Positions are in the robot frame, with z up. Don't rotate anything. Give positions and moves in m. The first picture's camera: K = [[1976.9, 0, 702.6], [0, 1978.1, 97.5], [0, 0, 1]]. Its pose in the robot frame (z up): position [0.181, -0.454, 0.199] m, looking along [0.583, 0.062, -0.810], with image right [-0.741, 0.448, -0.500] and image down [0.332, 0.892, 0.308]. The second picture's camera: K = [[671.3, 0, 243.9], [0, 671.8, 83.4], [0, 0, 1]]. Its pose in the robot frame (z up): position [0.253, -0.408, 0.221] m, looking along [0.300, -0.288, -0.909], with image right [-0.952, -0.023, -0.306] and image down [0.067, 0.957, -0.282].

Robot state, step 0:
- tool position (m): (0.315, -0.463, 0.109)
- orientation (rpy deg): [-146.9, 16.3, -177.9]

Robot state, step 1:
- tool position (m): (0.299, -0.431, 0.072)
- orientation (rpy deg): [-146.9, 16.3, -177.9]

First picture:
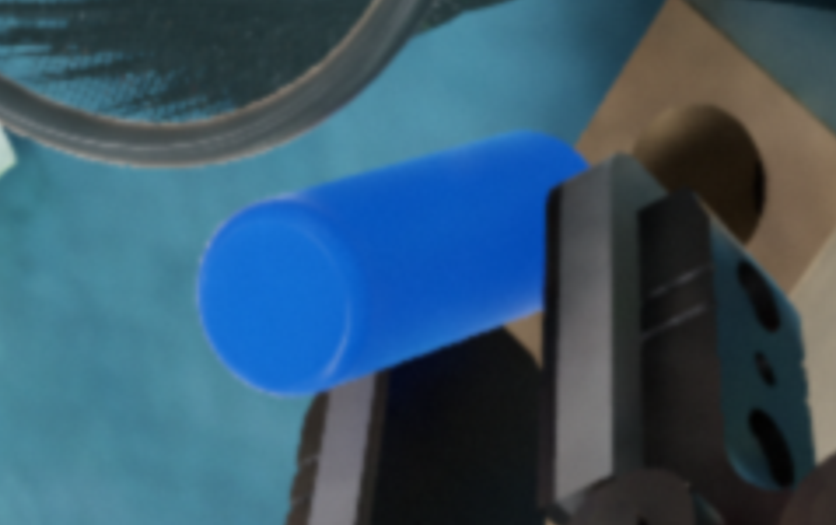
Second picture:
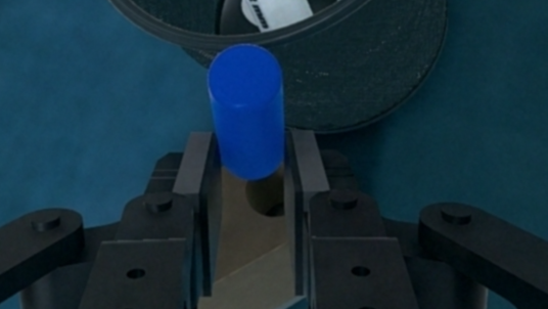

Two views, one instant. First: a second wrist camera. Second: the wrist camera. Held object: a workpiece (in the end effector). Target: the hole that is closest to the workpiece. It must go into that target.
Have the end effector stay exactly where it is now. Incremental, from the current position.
(0.000, 0.000, 0.000)
